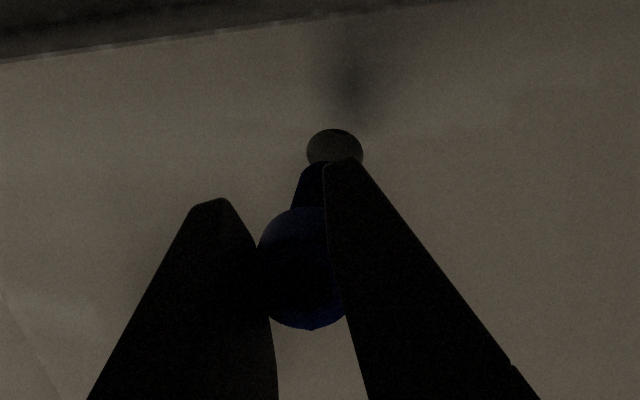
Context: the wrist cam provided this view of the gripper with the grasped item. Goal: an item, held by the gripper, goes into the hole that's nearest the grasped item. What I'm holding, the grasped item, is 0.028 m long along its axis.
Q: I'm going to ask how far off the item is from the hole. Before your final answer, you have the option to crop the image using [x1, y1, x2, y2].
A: [100, 40, 440, 380]
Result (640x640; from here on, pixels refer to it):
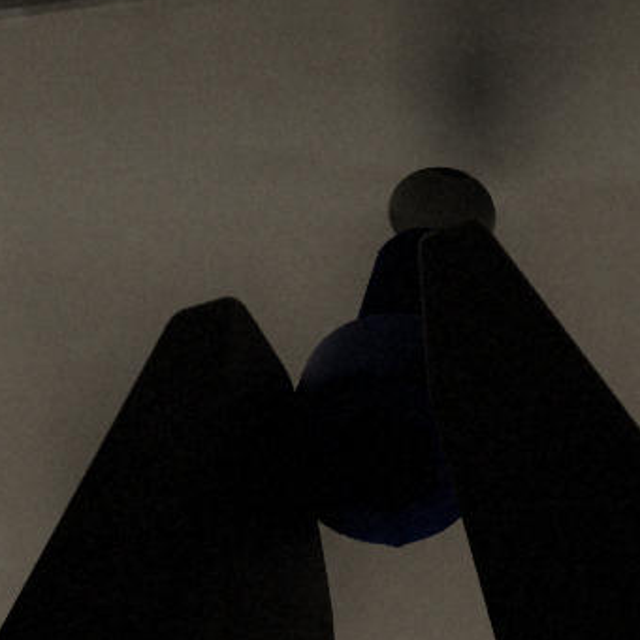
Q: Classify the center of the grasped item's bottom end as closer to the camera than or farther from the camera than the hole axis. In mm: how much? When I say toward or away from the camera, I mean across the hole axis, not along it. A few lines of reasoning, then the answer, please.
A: Leading end at (425, 271), hole at (442, 214)
Gap along the axis ≈ 9.0 mm
Pushed straight in, it lands at (439, 212)
Its miss has a component of 1.3 px closer to the camera
Scale that way ≈ 9.98 px/mm
Offset = 1.3 / 9.98 = 0.1 mm
=> closer, 0.1 mm
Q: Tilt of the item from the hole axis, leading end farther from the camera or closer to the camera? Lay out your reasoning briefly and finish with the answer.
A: If it were straight, the item would be seen about 35° from end-on
It's seen about 25° from end-on
Its back end leans 35 - 25 = 10° closer to the camera, so its leading end points farther from the camera
=> farther
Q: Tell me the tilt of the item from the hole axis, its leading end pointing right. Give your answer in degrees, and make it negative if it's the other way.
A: 0
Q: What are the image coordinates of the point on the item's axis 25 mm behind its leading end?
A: (387, 434)
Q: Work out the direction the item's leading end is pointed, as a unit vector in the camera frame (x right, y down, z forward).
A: [0.10, -0.43, 0.90]
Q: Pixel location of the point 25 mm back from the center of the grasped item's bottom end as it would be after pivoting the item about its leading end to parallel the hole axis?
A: (371, 487)
